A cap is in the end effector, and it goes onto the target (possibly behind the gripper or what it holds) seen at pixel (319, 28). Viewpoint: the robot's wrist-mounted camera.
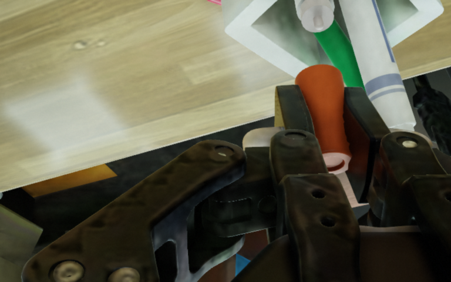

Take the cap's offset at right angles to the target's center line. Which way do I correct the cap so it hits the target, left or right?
right
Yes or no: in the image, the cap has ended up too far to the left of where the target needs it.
Yes
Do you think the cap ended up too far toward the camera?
Yes
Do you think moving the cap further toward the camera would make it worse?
Yes
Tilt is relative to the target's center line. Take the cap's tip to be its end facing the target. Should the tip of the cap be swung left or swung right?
It should be swung left.
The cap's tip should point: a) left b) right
a
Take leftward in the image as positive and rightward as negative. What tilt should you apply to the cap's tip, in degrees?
4.0°
